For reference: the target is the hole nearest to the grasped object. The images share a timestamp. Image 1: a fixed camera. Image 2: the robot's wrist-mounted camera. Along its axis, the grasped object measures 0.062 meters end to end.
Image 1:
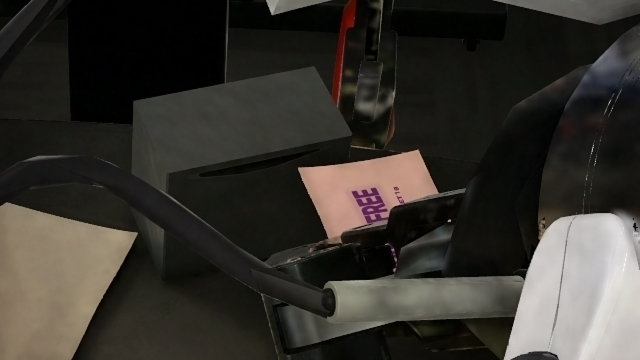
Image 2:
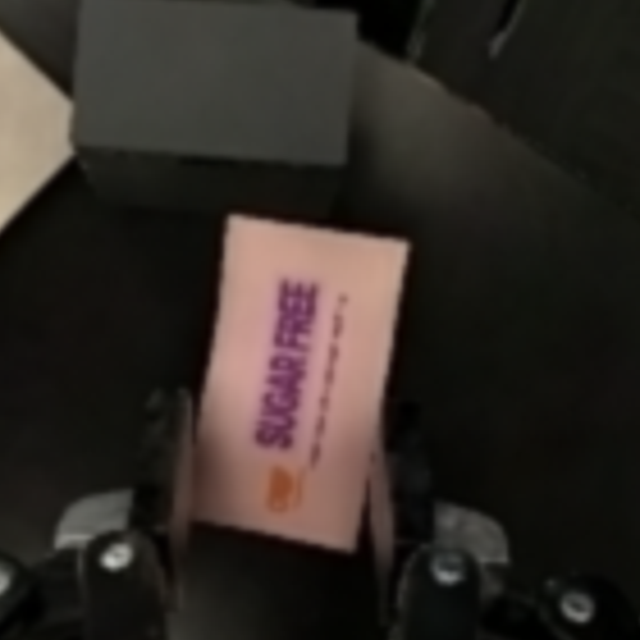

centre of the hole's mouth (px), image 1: [259, 165]
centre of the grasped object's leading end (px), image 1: [358, 160]
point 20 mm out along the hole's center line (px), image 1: [284, 213]
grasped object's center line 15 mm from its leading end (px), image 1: [374, 197]
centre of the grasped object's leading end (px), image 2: [318, 227]
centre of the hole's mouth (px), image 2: [205, 162]
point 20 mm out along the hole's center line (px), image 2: [197, 259]
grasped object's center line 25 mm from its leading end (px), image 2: [298, 354]
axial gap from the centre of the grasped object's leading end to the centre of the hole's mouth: 14 mm
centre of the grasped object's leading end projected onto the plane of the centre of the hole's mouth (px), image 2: [324, 159]
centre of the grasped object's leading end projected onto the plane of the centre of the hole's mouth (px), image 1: [340, 128]
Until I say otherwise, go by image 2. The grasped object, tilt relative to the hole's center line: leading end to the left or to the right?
right
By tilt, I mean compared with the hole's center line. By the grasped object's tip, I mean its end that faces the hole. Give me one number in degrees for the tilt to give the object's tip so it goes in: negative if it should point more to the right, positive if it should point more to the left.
+4°
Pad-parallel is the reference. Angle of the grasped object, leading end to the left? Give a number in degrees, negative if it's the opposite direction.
-7
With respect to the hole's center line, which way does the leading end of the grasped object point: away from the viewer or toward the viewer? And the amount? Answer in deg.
1° toward
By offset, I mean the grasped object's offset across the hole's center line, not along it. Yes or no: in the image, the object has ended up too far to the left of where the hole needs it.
No
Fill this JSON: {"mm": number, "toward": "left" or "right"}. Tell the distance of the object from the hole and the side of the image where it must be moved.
{"mm": 24, "toward": "left"}
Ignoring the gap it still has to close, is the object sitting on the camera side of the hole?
Yes
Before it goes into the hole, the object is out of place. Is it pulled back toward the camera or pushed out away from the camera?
Pulled back
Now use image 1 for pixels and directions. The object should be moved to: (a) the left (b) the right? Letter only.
a
